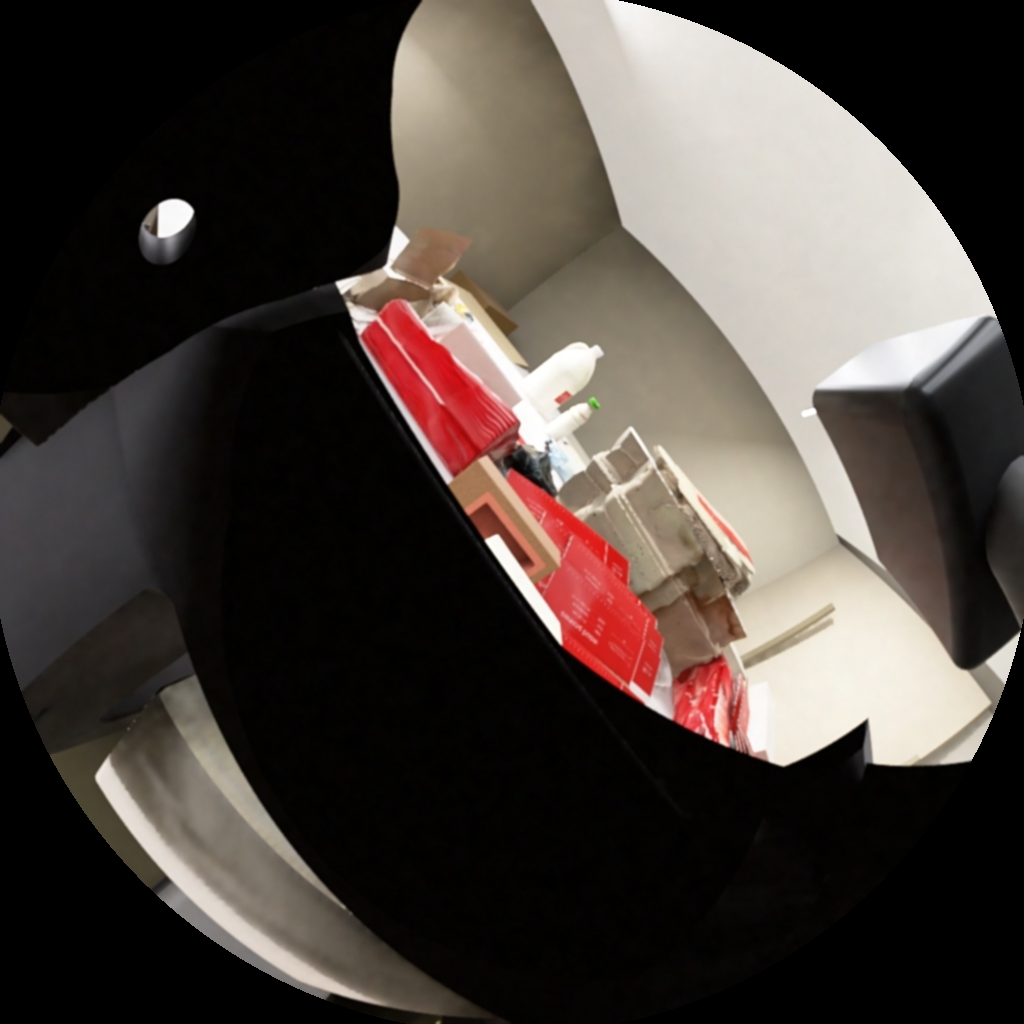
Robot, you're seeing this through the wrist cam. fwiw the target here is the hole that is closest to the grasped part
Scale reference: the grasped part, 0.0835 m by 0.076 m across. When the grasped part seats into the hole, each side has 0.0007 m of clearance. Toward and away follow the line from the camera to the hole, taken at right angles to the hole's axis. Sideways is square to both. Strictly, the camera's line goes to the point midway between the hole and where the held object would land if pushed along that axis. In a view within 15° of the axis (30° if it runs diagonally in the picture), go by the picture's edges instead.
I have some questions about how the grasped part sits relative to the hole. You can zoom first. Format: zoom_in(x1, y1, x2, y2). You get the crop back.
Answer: zoom_in(280, 400, 610, 730)
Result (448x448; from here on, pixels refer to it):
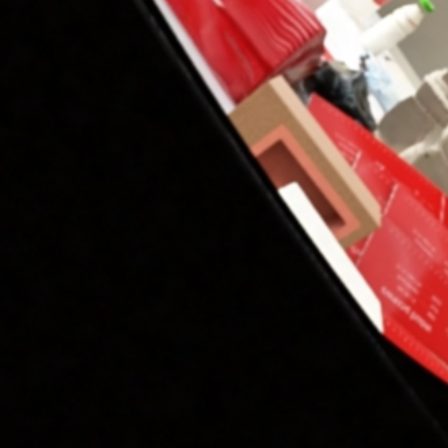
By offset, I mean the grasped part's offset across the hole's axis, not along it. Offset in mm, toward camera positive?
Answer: 11 mm
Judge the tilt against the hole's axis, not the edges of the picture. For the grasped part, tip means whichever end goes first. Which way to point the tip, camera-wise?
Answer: Toward the camera.
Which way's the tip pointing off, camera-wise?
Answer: Away from the camera.
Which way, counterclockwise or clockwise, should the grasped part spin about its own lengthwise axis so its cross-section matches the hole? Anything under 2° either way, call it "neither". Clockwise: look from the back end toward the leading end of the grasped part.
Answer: neither
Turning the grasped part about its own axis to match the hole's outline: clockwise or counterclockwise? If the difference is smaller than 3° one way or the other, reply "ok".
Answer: ok
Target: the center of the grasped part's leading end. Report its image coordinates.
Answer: [271, 287]
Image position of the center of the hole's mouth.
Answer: [268, 214]
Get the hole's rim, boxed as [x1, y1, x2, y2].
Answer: [193, 137, 347, 281]
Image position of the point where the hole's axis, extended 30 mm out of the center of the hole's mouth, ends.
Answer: [259, 230]
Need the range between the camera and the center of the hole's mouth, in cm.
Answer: 35.5 cm
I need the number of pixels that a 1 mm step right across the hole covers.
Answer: 1.4
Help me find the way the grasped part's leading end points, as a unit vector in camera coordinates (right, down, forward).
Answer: [0.09, 0.00, 1.00]
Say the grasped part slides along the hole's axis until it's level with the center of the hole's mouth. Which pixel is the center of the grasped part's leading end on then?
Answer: [300, 214]
